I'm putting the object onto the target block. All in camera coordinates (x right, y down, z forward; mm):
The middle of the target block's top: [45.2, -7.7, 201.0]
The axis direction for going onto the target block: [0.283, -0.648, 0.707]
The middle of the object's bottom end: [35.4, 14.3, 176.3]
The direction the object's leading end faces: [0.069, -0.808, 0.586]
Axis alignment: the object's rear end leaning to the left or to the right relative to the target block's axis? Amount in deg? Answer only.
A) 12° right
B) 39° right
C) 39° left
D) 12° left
A

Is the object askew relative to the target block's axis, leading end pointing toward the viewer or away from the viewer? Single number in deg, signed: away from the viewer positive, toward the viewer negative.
-12

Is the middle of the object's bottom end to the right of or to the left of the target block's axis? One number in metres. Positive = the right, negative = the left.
-0.0001

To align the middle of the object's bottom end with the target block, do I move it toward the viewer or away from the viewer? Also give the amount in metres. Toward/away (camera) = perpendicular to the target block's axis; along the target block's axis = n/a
0.0005 m away
